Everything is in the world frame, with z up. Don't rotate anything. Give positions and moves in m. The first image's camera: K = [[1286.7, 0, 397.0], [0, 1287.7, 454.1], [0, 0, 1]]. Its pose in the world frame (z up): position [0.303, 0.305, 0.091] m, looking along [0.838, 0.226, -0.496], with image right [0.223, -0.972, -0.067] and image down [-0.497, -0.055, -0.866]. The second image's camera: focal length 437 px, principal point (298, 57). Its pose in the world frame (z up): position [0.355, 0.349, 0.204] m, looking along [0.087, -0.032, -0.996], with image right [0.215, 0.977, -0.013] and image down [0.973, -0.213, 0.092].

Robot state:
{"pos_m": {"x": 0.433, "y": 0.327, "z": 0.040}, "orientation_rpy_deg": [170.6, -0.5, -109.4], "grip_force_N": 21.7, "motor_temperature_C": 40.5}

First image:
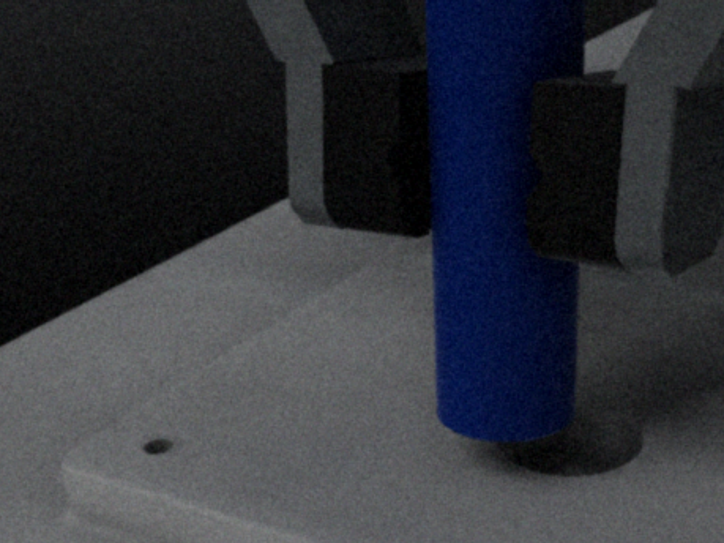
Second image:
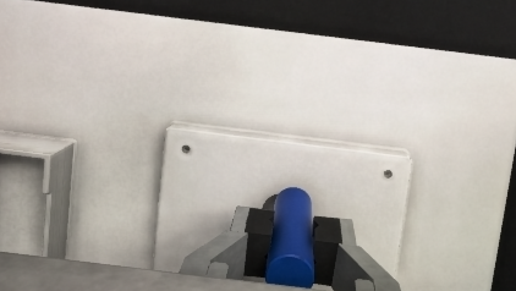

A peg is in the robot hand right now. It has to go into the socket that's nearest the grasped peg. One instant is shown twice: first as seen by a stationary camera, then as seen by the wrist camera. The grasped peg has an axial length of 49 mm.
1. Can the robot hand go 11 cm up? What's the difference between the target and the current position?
{"x": 0.000, "y": 0.000, "z": 0.110}
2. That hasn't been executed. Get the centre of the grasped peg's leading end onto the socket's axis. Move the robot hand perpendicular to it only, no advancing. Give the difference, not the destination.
{"x": 0.005, "y": -0.007, "z": 0.000}
